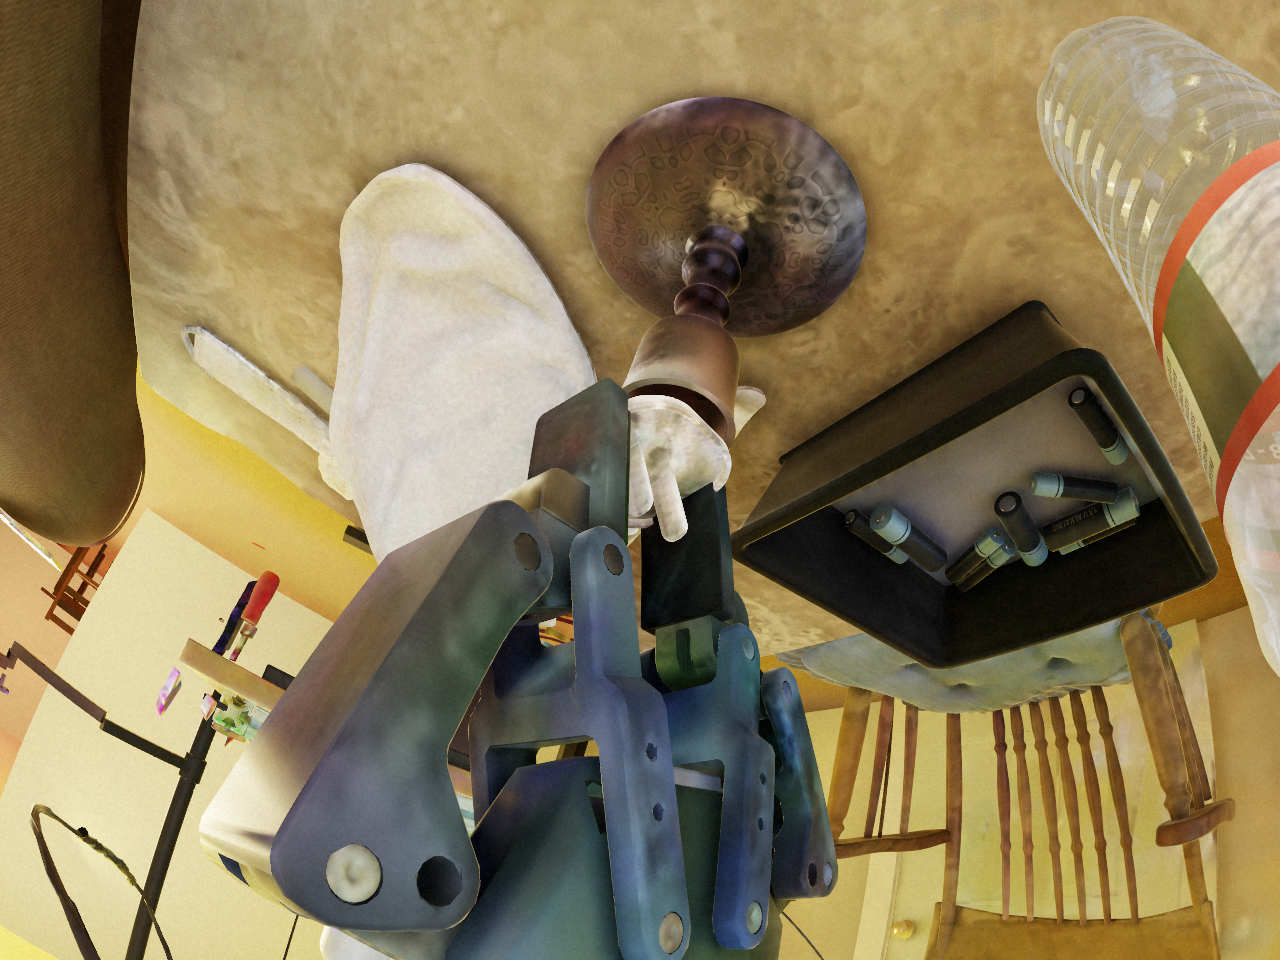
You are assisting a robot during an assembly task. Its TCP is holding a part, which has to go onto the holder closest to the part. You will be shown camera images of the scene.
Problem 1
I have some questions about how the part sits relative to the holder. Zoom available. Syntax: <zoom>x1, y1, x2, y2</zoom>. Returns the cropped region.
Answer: <zoom>500, 290, 800, 590</zoom>
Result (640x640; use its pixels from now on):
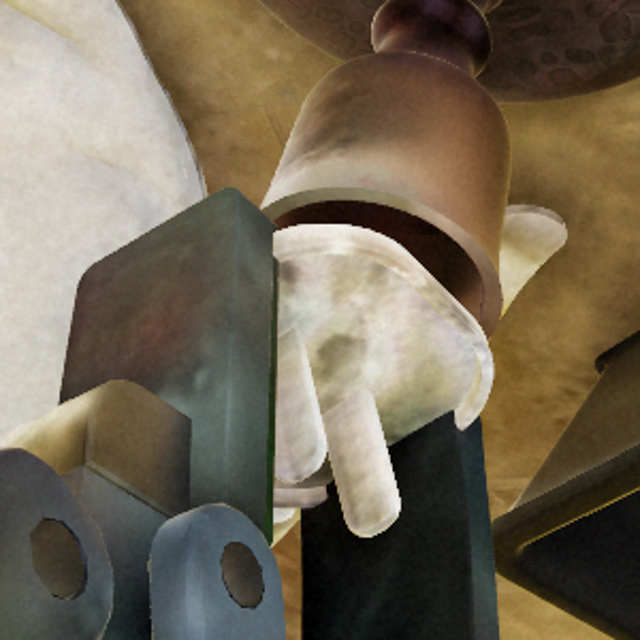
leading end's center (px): [308, 367]
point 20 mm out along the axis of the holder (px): [326, 434]
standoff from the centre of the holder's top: 0.87 cm
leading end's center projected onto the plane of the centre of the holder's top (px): [326, 307]
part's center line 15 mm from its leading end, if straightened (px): [275, 481]
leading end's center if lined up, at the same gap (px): [350, 348]
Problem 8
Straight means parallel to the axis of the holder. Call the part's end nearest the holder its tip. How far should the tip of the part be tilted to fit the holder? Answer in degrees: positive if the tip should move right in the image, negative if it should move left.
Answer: +21.0°
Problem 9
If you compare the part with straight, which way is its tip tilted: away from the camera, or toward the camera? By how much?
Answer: Away from the camera, 10.8 degrees
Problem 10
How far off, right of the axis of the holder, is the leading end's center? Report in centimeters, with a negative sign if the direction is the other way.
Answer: -0.36
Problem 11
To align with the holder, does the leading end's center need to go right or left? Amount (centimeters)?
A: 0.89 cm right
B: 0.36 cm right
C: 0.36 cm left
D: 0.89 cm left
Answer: B
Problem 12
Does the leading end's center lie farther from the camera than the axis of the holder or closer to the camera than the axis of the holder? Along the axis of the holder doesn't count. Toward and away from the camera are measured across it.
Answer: farther
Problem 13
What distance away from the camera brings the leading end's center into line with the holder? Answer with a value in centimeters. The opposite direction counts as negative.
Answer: -0.51
